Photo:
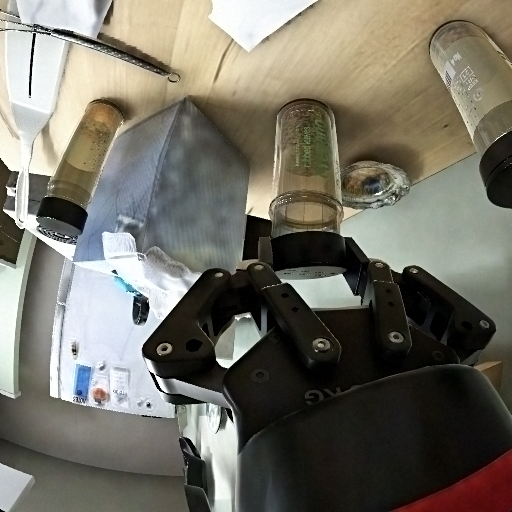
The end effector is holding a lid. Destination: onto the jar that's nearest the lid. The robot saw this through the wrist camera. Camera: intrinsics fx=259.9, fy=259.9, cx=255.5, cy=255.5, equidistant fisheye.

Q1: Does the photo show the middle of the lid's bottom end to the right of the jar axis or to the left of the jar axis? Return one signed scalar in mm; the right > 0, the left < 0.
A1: 0.3
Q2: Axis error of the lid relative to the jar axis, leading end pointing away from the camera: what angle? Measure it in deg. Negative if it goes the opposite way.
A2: -3
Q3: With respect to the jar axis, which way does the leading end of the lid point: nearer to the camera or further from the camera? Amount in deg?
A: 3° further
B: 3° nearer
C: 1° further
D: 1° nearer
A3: B
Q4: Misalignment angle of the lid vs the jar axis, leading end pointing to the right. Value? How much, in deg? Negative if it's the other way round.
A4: -6
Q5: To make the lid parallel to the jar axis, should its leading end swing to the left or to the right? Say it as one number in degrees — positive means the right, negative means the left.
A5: 6
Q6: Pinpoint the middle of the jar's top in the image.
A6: [305, 236]
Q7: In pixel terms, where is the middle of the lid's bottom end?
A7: [305, 243]
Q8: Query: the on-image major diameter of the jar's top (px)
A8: 69
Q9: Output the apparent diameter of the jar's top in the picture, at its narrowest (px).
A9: 24
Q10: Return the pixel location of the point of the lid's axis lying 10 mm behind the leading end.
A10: [306, 258]
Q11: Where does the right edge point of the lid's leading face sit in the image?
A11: [344, 240]
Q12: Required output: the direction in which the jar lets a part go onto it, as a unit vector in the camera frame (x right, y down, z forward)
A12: [0.09, -0.96, 0.26]
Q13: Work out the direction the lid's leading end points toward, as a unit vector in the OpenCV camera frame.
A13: [-0.02, -0.97, 0.24]
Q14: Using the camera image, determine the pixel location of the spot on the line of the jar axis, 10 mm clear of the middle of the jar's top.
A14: [305, 251]
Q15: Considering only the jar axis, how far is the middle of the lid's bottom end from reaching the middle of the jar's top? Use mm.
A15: 3.4 mm
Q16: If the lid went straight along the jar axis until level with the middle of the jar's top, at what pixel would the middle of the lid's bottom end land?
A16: [305, 238]
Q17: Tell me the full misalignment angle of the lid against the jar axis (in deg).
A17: 7
